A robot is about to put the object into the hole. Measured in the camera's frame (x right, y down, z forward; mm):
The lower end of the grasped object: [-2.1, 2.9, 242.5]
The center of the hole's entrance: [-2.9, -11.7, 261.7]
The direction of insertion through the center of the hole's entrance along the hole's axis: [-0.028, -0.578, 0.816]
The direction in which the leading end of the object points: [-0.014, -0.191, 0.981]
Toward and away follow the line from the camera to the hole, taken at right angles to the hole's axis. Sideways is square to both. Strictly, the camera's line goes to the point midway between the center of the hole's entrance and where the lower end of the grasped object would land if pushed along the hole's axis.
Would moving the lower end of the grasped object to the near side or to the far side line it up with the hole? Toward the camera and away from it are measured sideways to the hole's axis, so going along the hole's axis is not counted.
near side

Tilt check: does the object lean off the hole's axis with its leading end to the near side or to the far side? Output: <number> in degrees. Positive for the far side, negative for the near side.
24

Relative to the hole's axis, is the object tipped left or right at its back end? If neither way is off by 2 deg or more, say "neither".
neither
